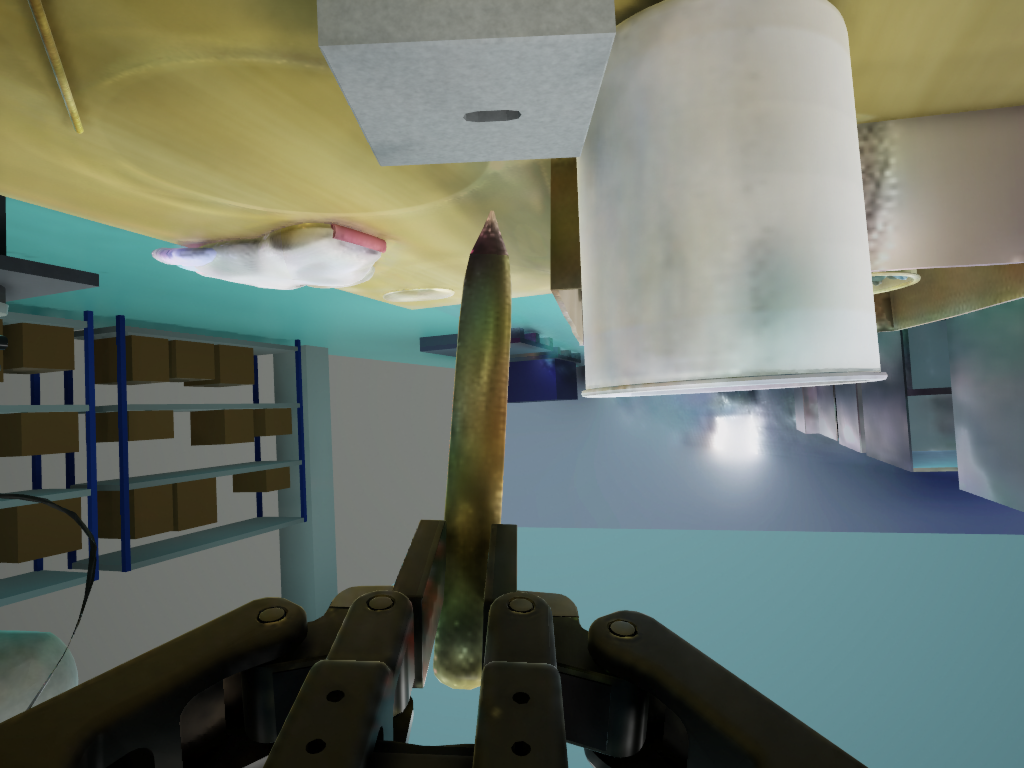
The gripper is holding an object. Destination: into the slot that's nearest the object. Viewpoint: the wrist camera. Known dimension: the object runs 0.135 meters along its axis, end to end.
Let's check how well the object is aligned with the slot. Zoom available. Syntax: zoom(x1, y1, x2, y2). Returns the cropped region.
zoom(320, 0, 720, 400)
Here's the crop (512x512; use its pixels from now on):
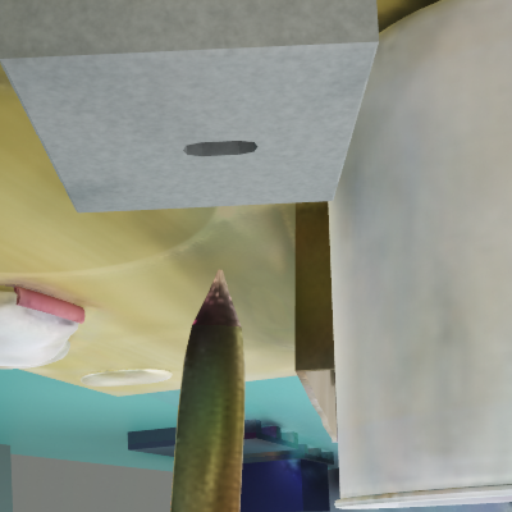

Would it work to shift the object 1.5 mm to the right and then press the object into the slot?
Not yet. Tilt the object's tail end 6.1° to the right and 12.4° away from the viewer, pivoting on its leading end. Then make that move, and slide it straight in.

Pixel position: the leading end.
(220, 269)

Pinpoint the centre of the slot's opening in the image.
(220, 148)

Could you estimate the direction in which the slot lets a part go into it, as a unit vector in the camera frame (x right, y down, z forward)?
[-0.05, -1.00, 0.04]

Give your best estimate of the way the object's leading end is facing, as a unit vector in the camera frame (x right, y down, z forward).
[0.05, -0.96, 0.26]

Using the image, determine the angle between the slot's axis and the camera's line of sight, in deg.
64.2°

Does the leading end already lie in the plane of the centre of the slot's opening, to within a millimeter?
no

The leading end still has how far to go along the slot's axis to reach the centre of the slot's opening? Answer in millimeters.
29.7 mm

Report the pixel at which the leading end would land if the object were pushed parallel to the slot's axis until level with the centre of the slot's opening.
(214, 148)
